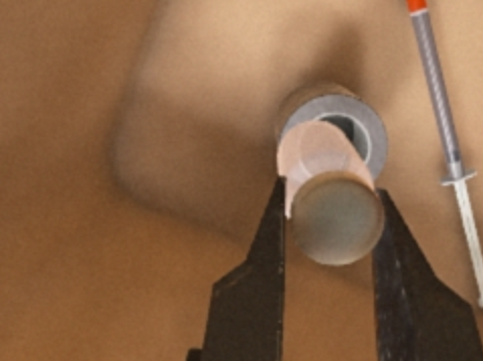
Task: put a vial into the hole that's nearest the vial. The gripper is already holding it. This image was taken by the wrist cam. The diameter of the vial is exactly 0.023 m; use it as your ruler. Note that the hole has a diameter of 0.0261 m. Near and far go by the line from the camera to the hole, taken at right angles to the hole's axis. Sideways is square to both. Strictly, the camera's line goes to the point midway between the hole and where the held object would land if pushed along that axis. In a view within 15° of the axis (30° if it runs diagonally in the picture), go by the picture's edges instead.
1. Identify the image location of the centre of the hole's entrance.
[334, 149]

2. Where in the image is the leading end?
[314, 154]

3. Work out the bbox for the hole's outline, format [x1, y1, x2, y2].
[299, 115, 368, 181]

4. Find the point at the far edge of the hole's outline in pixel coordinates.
[349, 178]

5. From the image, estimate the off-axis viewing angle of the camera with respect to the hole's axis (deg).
17

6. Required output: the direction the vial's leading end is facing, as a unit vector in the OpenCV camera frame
[-0.11, -0.29, 0.95]

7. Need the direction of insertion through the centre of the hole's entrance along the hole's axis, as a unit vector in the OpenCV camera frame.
[-0.12, -0.27, 0.95]

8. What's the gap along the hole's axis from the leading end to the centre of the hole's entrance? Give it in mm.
Hard to tell from this far: roughly 15 to 33 mm. A closer look would help.

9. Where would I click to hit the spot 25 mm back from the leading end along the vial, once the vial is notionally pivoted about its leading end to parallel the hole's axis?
[324, 180]

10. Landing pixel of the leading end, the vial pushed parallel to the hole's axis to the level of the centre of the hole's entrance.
[306, 136]

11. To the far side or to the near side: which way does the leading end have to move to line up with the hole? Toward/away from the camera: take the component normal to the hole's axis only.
Far side

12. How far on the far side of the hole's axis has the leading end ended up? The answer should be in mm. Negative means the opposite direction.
-9

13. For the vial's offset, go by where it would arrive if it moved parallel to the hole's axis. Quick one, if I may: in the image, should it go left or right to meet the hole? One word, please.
right

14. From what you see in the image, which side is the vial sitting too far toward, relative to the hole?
The left

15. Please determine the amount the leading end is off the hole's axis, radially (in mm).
12
